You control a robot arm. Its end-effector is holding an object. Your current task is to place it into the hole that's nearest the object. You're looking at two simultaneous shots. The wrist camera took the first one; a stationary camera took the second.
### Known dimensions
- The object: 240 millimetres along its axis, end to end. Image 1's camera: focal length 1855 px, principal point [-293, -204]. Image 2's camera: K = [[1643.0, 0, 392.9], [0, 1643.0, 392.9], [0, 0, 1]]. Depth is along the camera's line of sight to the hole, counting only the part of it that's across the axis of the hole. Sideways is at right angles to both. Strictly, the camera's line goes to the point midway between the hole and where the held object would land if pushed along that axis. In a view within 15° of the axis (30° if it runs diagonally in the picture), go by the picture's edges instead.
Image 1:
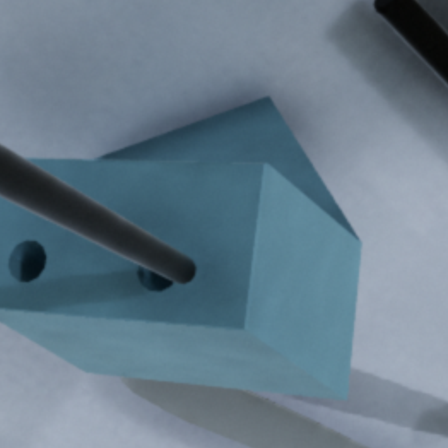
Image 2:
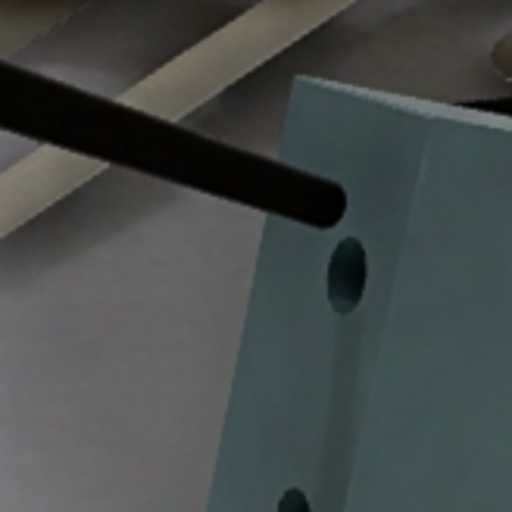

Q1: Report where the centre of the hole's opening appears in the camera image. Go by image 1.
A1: [158, 269]
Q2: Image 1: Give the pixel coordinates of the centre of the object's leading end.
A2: [183, 270]
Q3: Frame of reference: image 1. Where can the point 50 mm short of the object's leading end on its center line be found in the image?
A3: [69, 208]
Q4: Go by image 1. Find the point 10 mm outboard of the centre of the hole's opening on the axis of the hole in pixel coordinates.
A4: [129, 249]
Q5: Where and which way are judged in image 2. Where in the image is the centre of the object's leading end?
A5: [335, 207]
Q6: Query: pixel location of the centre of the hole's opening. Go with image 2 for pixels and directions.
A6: [346, 275]
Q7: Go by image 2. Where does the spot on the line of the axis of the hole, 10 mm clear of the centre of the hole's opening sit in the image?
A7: [248, 262]
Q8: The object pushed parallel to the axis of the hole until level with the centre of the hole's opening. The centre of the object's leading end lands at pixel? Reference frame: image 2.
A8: [364, 212]
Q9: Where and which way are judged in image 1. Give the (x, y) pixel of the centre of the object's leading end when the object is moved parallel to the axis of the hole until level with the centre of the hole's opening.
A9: [192, 276]
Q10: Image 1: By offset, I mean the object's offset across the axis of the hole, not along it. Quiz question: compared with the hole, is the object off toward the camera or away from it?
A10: Toward it
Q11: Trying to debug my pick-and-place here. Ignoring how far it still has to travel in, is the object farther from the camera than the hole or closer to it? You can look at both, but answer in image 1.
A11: Closer
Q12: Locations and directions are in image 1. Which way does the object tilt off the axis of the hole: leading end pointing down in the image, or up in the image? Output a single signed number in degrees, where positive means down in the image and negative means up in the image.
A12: -3
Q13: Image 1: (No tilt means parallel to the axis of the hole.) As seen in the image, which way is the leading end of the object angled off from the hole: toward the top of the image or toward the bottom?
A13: top
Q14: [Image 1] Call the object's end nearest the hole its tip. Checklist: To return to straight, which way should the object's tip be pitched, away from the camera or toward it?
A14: The tip should be pitched 11° toward the camera.
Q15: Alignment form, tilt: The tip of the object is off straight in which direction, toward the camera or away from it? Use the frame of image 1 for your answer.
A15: The tip is off straight by 11° away from the camera.
